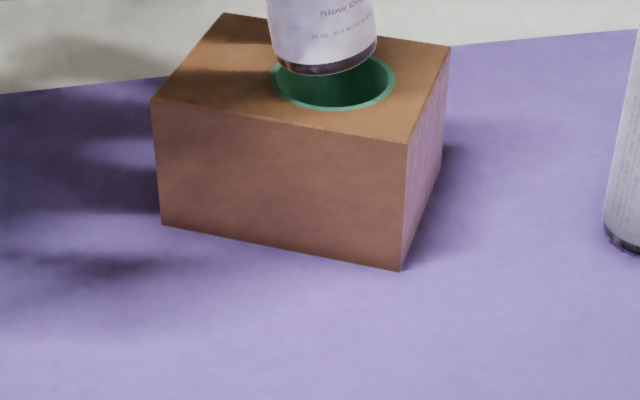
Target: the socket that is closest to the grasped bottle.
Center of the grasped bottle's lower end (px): (326, 52)
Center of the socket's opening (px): (332, 77)
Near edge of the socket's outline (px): (332, 107)
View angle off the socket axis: 60°
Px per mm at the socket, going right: 4.3
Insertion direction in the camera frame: [-0.01, 0.81, 0.59]
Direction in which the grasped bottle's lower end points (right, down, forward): [0.14, 0.80, 0.59]
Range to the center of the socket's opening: 26.3 cm
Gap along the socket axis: 8.4 mm
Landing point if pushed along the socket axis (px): (326, 84)
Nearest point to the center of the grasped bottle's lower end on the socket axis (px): (332, 46)
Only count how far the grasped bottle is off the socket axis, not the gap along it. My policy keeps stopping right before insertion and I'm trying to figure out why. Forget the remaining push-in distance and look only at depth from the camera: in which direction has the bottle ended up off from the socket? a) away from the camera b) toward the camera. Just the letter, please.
b
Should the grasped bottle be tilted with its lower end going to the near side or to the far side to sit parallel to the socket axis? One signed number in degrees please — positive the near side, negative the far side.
0
